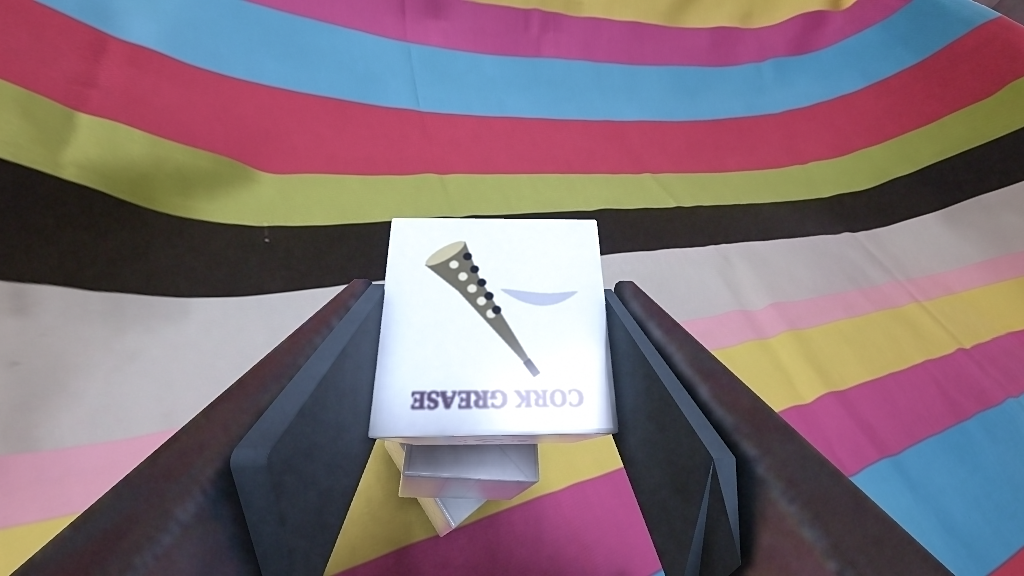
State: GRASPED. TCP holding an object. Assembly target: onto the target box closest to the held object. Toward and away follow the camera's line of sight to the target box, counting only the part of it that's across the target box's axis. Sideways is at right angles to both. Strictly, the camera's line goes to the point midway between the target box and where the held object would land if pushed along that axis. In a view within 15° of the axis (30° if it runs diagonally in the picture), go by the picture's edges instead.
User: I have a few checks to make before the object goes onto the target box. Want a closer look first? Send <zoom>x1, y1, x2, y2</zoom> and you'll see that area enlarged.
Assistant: <zoom>310, 220, 660, 570</zoom>
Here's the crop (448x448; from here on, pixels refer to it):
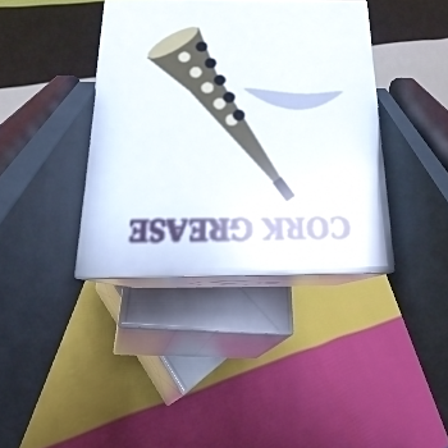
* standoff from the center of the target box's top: 28 mm
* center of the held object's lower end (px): (236, 184)
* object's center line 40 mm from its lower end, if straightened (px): (299, 66)
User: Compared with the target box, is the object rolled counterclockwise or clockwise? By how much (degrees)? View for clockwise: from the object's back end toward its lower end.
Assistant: counterclockwise, 2°
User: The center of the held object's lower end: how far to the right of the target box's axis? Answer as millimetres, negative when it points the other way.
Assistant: -1
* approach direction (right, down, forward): [-0.26, 0.57, 0.78]
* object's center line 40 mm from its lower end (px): (236, 116)
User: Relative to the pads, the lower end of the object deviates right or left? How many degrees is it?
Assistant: 0°
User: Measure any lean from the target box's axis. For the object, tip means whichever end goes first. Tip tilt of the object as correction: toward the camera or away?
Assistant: As correction, the tip should be tilted 17° toward the camera.
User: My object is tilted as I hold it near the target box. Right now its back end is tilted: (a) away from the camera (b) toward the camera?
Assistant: b
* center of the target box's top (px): (213, 233)
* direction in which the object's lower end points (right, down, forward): [-0.04, 0.40, 0.92]
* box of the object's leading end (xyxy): [132, 95, 339, 288]
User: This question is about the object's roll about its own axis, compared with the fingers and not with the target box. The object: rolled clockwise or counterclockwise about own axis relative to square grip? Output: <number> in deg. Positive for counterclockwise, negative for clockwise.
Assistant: 0
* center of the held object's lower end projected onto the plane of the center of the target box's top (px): (210, 232)
